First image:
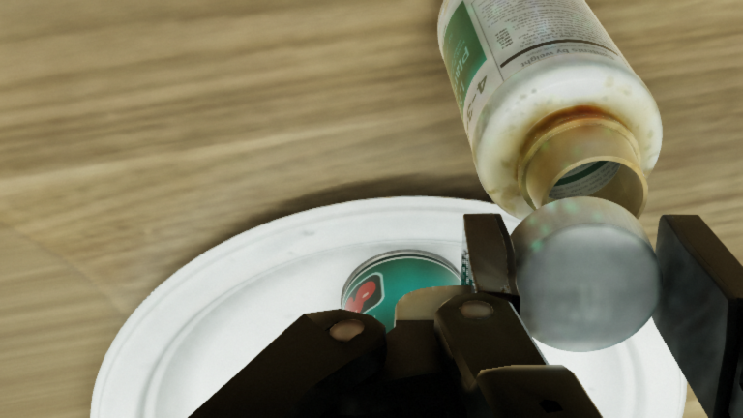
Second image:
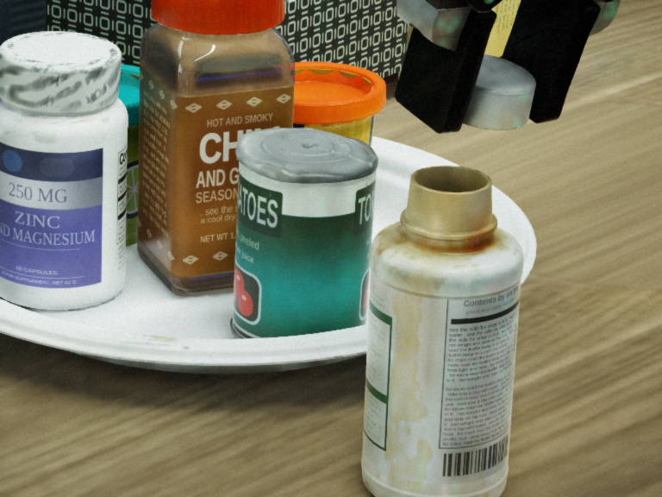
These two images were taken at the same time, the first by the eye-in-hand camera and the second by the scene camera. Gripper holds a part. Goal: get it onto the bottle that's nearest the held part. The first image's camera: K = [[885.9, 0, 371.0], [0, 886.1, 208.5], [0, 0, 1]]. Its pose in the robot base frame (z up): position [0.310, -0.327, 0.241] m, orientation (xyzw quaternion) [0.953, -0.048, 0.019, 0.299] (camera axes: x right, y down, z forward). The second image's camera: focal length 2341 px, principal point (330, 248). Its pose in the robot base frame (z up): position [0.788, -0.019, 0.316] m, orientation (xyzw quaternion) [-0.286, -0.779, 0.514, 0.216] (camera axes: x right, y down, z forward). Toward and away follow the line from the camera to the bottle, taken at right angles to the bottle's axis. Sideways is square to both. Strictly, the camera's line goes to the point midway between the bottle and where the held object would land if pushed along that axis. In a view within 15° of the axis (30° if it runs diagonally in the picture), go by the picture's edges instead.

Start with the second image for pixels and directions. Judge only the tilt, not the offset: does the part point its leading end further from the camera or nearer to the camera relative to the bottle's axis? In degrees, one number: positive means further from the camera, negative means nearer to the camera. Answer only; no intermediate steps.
4
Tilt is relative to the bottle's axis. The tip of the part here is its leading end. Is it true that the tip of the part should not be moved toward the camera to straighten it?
No
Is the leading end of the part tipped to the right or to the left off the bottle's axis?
Left
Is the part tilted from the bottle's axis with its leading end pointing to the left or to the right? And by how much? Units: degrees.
10 deg left
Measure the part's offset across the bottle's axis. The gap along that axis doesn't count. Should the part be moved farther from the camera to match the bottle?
No
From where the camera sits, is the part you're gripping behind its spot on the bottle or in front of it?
Behind
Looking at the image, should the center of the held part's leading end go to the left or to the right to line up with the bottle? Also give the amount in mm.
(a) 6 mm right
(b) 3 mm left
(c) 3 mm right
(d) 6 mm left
d
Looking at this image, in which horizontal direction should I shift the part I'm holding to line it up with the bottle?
To the left.
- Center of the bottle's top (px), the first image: (594, 202)
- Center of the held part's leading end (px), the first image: (574, 261)
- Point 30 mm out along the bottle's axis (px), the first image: (640, 297)
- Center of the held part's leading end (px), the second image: (478, 109)
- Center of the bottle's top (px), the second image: (451, 178)
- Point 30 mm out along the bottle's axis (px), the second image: (458, 73)
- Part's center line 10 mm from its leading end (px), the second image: (486, 76)
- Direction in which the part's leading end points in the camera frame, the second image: [-0.20, 0.87, 0.44]
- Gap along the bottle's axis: 18 mm
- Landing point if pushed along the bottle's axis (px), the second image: (473, 172)
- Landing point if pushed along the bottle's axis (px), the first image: (552, 207)
